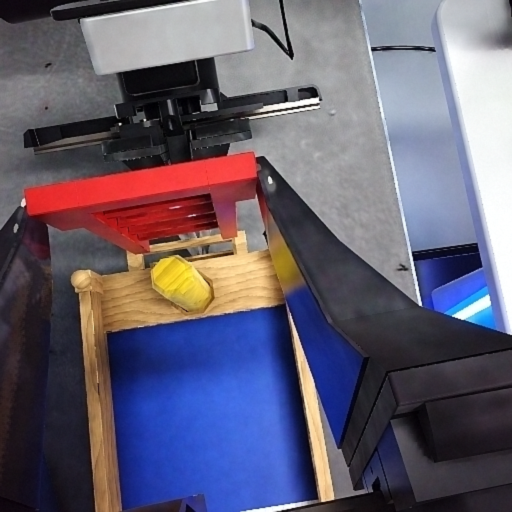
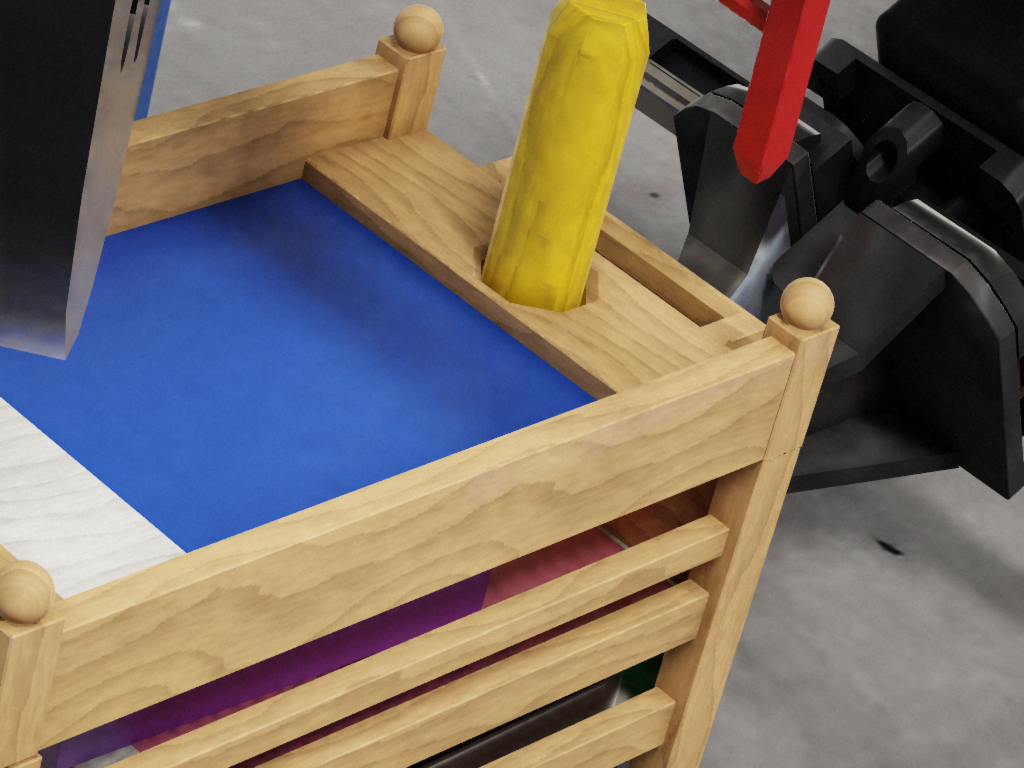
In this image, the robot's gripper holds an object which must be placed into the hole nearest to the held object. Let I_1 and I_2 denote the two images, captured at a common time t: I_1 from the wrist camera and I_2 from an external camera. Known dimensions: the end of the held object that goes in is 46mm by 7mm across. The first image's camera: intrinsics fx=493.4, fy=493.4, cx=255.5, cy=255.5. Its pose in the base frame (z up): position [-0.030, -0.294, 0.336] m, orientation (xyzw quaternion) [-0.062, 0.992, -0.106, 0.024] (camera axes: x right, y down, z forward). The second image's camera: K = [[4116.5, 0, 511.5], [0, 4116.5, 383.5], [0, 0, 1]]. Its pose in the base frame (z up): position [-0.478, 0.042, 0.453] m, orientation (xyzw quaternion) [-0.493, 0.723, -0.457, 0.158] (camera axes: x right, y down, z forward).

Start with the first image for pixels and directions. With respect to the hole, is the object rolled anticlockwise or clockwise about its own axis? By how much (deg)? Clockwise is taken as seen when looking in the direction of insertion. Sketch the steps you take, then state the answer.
Across its lower end, its midline runs from (138, 248) to (234, 231)
Matched to the hole, that would run from (138, 247) to (234, 232)
So it's rolled about 1° anticlockwise
Final answer: Anticlockwise, 1°
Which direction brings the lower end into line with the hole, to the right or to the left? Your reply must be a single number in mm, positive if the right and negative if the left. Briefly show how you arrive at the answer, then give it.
Lower end at (186, 239), hole at (186, 252)
Gap along the axis ≈ 30.1 mm
Pushed straight in, it lands at (196, 254)
Its miss has a component of 9.8 px to the right
Scale that way ≈ 1.94 px/mm
Offset = 9.8 / 1.94 = 5.1 mm
Final answer: -5.1
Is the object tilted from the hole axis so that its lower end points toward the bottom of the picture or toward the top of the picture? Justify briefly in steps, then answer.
Lower end at (186, 239)
50 mm back along its center line: (170, 219)
If it were straight, that would be at (162, 205)
The difference has a component of 14.4 px toward the bottom of the picture
At about 2.72 px/mm, that's 14.4 / 2.72 = 5.3 mm
Its top leans asin(5.3 / 50) = 6° that way, so its lower end points toward the top of the picture
Final answer: Up
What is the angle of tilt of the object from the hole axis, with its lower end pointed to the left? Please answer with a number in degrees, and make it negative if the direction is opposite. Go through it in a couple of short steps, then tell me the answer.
Lower end at (186, 239)
50 mm back along its center line: (170, 219)
If it were straight, that would be at (162, 205)
The difference has a component of 9.0 px to the right
At about 2.81 px/mm, that's 9.0 / 2.81 = 3.2 mm
Its top leans asin(3.2 / 50) = 4° that way, so its lower end points to the left
Final answer: 4
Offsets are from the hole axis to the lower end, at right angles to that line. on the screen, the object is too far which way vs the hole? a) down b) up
a
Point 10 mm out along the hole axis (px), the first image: (183, 248)
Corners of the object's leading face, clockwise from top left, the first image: (137, 242), (233, 226), (235, 236), (139, 253)
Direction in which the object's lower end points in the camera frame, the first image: [-0.03, 0.11, 0.99]
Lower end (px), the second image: (672, 116)
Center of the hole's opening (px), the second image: (617, 246)
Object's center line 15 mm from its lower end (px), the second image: (690, 45)
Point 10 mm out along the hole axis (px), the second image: (631, 198)
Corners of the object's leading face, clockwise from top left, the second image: (573, 55), (592, 46), (773, 178), (755, 187)
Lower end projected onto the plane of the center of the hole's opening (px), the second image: (631, 262)
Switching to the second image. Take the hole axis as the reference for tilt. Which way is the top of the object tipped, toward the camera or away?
toward
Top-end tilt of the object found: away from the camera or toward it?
The top end is tilted 7° toward the camera.
